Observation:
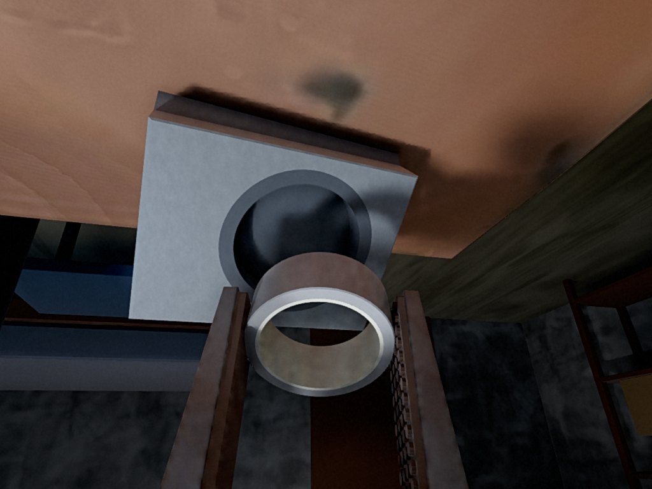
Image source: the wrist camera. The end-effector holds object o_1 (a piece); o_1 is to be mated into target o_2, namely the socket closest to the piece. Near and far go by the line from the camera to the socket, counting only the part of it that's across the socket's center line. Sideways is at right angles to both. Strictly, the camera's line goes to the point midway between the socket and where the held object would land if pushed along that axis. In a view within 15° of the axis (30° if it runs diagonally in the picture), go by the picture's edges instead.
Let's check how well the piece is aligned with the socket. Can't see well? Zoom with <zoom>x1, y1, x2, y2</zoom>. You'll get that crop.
<zoom>220, 160, 480, 420</zoom>
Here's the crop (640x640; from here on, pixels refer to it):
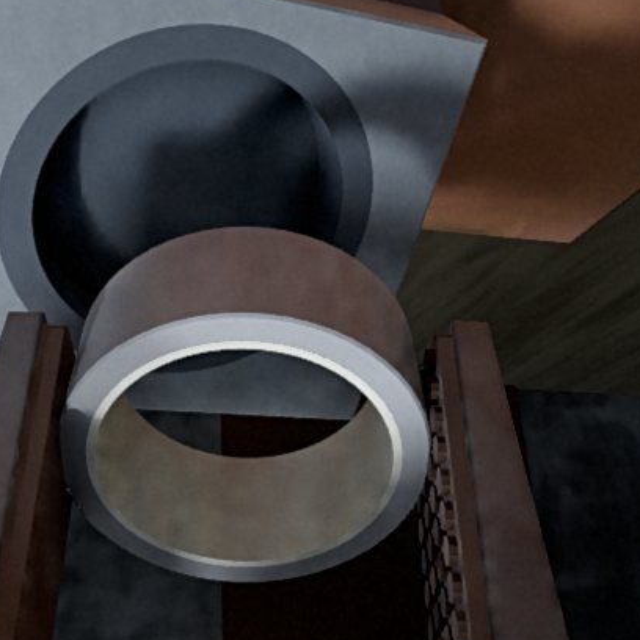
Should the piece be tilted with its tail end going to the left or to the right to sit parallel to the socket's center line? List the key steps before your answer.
Leading end at (247, 364)
10 mm back along its center line: (245, 415)
If it were straight, that would be at (267, 407)
The difference has a component of 23.4 px to the left
At about 7.75 px/mm, that's 23.4 / 7.75 = 3.0 mm
Its tail end leans asin(3.0 / 10) = 17° that way, so its leading end points to the right
So: right
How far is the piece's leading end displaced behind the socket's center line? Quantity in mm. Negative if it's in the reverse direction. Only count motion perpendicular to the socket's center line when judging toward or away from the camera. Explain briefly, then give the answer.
Leading end at (247, 364), socket at (194, 212)
Gap along the axis ≈ 19.0 mm
Pushed straight in, it lands at (214, 295)
Its miss has a component of 84.0 px away from the viewer
Scale that way ≈ 5.65 px/mm
Offset = 84.0 / 5.65 = 14.9 mm
So: 14.9
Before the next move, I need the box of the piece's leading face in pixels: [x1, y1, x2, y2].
[82, 225, 413, 480]
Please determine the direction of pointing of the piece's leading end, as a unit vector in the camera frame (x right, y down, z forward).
[0.01, -0.53, 0.85]
